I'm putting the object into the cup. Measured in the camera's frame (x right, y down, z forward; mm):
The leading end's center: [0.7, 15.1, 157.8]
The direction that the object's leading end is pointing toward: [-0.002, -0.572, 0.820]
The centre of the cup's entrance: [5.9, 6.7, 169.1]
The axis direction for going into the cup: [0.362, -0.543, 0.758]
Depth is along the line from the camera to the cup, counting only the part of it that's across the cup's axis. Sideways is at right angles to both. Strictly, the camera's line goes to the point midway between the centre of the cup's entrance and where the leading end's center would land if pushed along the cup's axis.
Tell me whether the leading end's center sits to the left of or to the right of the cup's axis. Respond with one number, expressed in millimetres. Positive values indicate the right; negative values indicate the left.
0

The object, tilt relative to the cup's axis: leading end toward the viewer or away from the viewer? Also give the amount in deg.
away, 9°

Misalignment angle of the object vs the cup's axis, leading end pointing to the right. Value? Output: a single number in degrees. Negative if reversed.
-19
